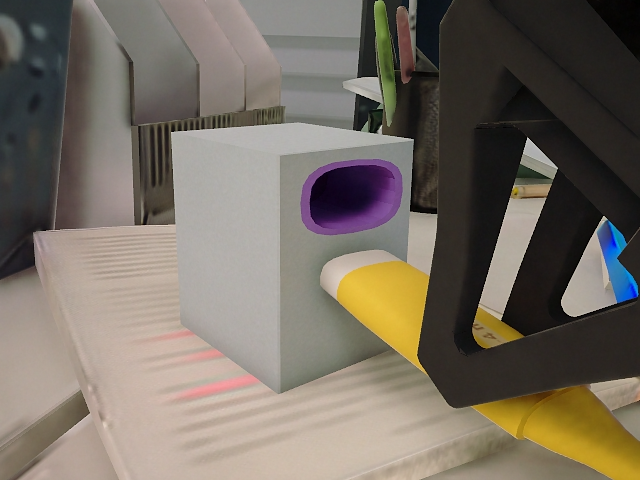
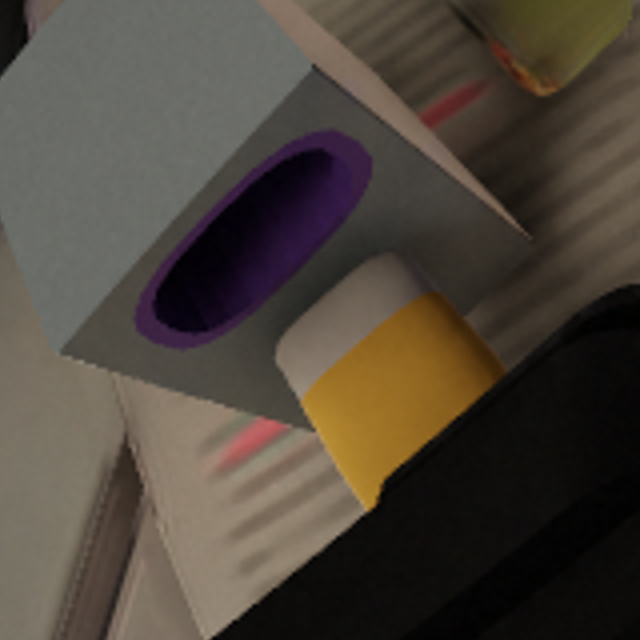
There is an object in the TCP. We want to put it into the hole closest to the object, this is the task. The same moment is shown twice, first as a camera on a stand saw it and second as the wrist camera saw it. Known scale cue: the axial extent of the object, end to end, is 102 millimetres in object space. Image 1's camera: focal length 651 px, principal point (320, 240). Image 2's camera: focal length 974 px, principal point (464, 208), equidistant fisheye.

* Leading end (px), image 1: (353, 267)
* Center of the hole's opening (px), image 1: (354, 196)
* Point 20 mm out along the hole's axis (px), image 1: (408, 210)
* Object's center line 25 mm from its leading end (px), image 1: (413, 310)
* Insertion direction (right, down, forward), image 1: [-0.65, -0.22, 0.73]
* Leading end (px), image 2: (338, 301)
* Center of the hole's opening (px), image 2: (253, 245)
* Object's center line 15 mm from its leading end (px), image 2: (394, 380)
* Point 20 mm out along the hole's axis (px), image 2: (324, 351)
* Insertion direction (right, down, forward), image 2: [-0.55, -0.61, 0.57]
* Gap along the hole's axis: 1 mm
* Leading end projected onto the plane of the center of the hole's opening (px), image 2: (333, 294)
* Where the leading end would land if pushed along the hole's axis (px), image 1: (349, 266)
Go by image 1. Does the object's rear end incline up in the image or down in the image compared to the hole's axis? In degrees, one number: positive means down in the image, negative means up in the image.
11
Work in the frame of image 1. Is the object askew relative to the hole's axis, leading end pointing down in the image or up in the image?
Up
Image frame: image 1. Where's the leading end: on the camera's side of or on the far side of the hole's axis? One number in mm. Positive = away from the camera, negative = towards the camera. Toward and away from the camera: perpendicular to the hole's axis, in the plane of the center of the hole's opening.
6
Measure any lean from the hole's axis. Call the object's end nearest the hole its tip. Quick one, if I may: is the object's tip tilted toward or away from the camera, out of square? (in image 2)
Toward
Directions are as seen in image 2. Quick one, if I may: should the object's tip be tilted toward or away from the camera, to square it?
Away
